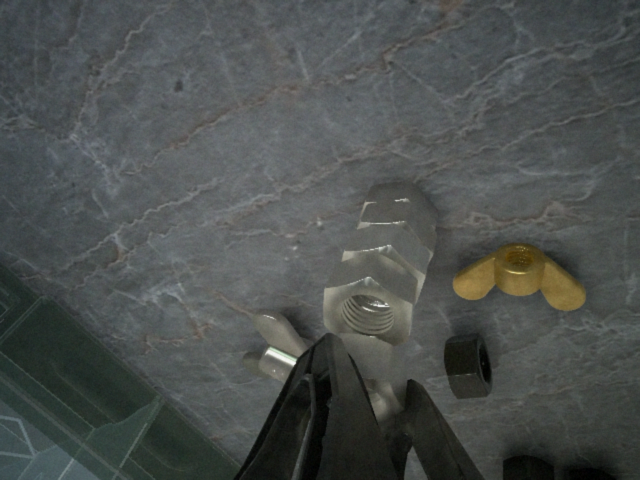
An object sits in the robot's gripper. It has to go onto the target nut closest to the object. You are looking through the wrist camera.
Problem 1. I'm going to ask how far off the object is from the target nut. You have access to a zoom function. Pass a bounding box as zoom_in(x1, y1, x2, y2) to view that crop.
zoom_in(260, 240, 460, 440)
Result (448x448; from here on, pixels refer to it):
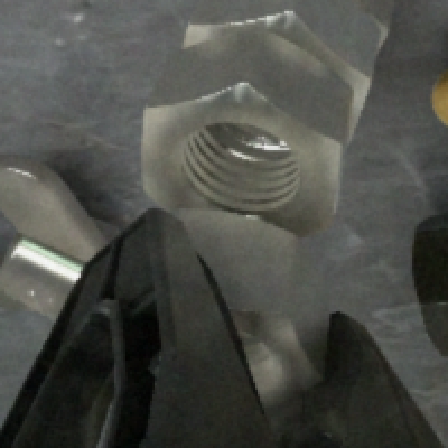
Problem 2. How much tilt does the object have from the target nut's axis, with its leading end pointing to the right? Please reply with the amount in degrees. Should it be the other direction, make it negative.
-5
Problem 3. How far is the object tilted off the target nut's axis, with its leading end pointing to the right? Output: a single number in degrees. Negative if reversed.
-5
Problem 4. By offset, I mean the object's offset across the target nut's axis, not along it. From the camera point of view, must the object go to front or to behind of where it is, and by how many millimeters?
To front, 11.4 mm
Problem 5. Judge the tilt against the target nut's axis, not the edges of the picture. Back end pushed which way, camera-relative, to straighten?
Toward the camera.
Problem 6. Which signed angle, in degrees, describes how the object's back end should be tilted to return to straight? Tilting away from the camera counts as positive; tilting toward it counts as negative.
-9°
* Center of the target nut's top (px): [237, 177]
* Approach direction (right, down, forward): [0.26, -0.57, 0.78]
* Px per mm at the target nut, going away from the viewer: 6.1
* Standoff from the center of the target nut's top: 3.7 mm
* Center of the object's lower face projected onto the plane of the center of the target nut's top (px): [229, 244]
